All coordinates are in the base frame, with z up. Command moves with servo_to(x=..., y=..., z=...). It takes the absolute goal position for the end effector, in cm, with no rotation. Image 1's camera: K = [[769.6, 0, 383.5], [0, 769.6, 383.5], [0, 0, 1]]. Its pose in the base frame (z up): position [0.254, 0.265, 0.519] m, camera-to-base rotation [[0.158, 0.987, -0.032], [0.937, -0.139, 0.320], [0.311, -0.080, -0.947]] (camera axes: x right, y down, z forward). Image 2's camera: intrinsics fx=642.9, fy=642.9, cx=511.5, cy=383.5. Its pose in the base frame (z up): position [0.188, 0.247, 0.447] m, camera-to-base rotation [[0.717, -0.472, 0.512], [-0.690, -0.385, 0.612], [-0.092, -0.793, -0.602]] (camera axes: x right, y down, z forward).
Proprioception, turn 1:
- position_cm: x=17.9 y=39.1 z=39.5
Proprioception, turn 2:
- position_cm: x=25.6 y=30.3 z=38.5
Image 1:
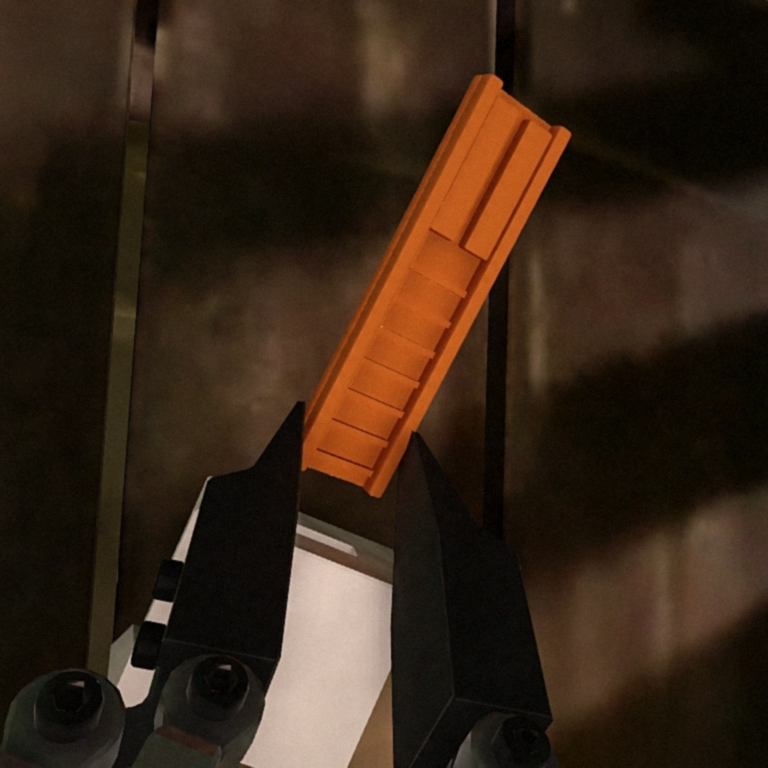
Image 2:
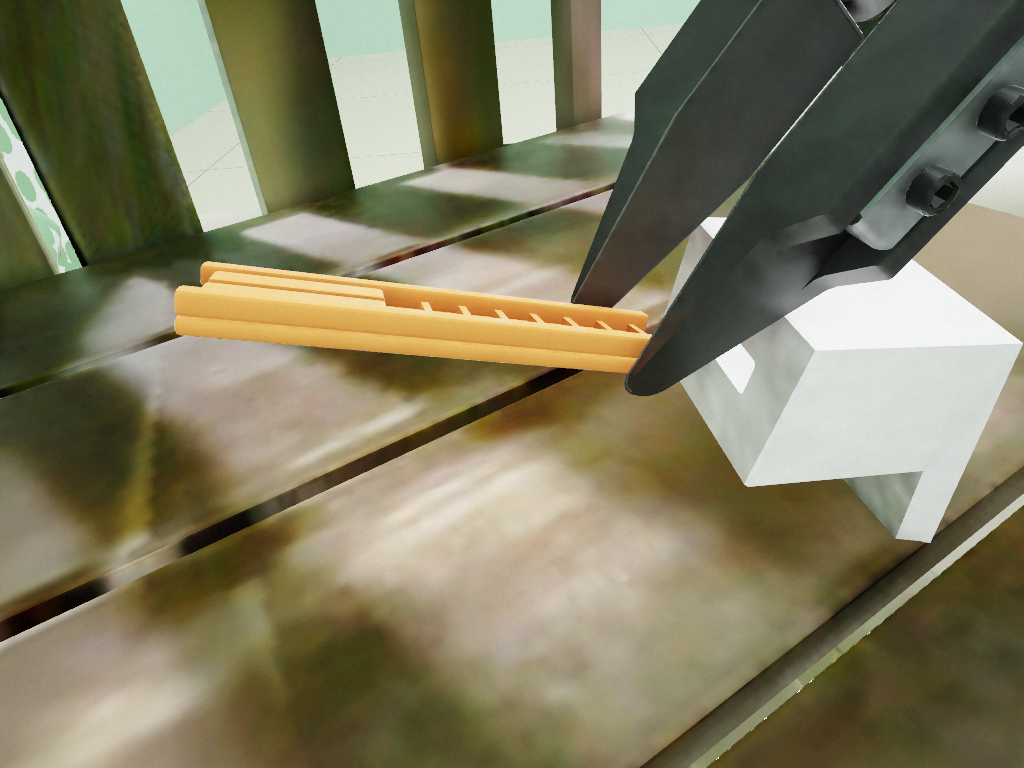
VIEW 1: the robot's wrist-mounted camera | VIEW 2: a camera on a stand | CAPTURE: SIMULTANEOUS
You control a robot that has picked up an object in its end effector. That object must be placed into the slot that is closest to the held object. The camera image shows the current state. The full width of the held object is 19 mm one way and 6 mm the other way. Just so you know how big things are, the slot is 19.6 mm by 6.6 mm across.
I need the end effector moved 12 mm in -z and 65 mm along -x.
servo_to(x=19.1, y=30.3, z=37.3)
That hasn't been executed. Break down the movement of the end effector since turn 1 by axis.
x=7.7 y=-8.8 z=-1.0
